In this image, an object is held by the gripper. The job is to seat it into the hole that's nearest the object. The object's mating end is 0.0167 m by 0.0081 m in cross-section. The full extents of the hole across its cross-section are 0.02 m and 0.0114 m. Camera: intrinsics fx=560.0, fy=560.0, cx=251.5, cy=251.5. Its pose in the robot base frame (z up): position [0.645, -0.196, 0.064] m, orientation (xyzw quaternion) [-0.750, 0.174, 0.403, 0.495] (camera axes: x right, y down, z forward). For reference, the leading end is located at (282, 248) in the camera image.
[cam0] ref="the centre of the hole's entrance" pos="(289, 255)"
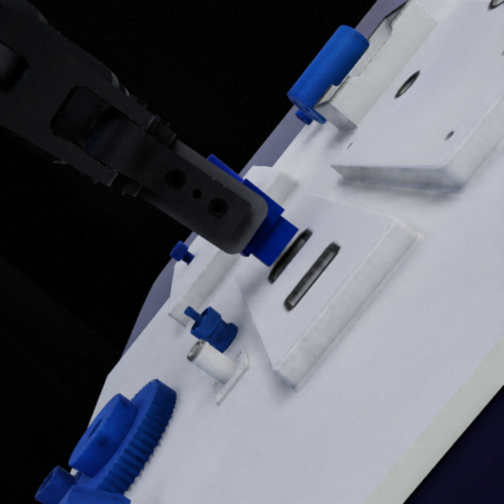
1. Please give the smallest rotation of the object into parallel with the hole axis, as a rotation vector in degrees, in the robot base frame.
[4, 1, 0]

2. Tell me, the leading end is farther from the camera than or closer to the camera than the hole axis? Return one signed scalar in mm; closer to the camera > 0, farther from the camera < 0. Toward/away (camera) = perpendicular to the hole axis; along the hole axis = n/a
0.7

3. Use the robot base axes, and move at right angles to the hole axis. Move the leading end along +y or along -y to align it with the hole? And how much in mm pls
0.5 mm +y

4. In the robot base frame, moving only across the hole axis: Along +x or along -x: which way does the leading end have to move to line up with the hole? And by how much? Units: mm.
0.8 mm -x

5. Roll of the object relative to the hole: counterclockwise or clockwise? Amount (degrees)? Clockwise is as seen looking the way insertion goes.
9° counterclockwise

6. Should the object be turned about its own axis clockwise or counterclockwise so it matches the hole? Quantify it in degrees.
9° clockwise

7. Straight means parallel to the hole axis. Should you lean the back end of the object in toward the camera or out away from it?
toward

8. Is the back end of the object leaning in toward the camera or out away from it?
away

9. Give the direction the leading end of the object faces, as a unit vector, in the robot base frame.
[0.02, -0.07, -1.00]

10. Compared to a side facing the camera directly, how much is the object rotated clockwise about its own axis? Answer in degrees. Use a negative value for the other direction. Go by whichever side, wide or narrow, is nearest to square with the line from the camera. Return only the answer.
-8

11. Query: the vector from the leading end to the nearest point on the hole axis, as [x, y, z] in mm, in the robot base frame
[-0.8, 0.5, 0.0]

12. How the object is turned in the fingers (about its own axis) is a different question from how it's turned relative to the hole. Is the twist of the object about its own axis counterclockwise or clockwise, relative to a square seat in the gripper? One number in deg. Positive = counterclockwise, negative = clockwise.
9
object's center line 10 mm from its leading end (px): (260, 230)
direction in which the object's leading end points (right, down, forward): [0.78, 0.62, 0.11]
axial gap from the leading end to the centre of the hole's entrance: 3.7 mm
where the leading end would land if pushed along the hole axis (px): (290, 254)
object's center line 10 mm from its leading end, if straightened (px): (260, 231)
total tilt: 4°
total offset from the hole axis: 0.9 mm
